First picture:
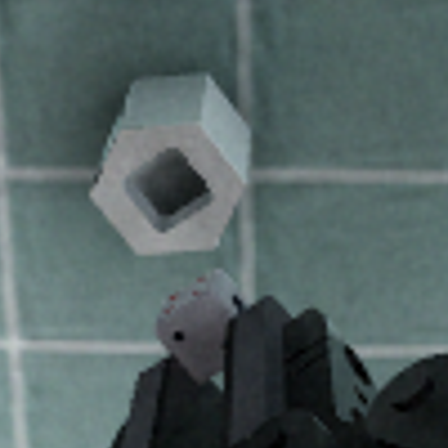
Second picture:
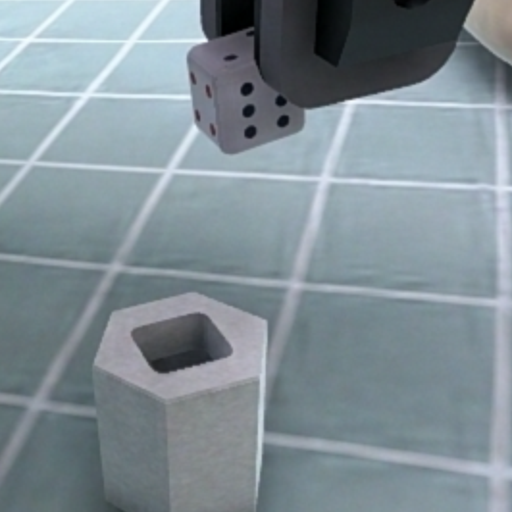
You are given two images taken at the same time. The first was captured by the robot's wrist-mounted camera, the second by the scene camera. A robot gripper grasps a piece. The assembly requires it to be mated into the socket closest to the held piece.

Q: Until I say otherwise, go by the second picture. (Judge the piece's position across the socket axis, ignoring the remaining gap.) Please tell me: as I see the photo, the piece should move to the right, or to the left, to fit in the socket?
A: To the left
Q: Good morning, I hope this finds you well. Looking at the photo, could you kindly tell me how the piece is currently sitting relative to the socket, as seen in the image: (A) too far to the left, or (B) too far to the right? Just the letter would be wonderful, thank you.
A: B
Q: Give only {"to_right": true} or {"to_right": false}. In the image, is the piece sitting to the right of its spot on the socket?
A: {"to_right": true}
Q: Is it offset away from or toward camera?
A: Away
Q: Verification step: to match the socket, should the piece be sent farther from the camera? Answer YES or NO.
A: NO
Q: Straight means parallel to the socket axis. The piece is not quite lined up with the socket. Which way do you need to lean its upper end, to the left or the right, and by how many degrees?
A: To the right, 6°
